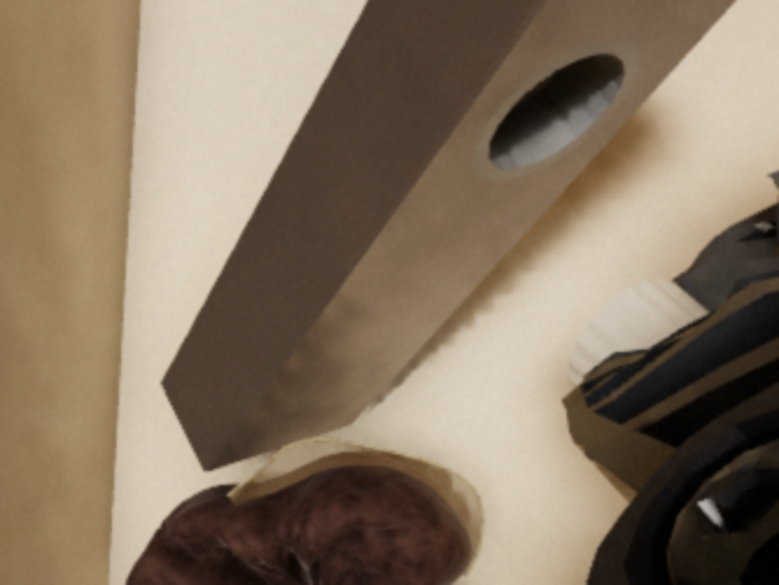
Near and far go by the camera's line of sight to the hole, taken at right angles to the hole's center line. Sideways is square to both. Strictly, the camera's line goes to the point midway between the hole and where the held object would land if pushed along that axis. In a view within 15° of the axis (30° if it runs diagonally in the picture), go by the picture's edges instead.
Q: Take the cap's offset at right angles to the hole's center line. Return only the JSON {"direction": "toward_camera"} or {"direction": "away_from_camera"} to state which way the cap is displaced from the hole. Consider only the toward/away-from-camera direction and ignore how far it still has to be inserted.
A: {"direction": "toward_camera"}
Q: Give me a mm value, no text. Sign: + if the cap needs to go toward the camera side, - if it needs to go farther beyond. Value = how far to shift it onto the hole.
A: -5.4
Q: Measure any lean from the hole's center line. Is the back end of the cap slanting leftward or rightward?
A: It slants rightward.
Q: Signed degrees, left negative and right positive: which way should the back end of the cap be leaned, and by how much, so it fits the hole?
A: -14.6°
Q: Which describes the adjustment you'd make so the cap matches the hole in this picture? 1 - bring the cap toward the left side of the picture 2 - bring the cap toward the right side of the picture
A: 2
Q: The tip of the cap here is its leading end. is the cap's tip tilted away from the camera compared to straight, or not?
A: yes
